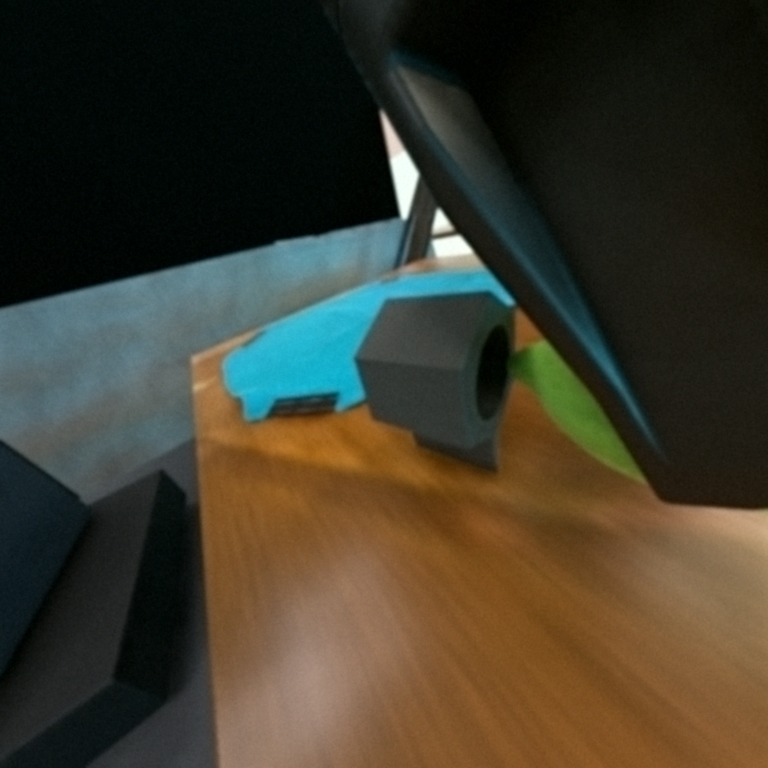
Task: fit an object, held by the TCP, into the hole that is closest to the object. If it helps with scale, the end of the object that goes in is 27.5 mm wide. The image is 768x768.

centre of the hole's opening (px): (494, 373)
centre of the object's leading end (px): (506, 362)
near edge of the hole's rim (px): (476, 372)
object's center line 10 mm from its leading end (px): (545, 367)
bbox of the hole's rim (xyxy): [475, 324, 509, 421]
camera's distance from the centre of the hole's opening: 8.3 cm
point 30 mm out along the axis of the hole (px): (635, 389)
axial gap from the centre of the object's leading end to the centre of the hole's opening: 1 mm
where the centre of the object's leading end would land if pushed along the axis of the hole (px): (501, 362)
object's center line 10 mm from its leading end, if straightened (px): (545, 365)

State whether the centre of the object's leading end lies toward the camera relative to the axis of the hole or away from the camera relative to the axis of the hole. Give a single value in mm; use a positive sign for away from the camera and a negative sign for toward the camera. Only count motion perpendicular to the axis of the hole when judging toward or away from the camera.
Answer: +5

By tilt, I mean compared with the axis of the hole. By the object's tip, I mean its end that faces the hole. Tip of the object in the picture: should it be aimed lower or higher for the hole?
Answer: lower

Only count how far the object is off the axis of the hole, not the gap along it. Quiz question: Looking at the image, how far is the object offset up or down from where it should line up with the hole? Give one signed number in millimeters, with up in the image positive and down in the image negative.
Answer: +4 mm

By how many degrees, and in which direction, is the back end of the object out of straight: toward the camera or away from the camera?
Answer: 3°, away from the camera

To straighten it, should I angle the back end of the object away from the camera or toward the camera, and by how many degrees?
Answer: Toward the camera, 3 degrees
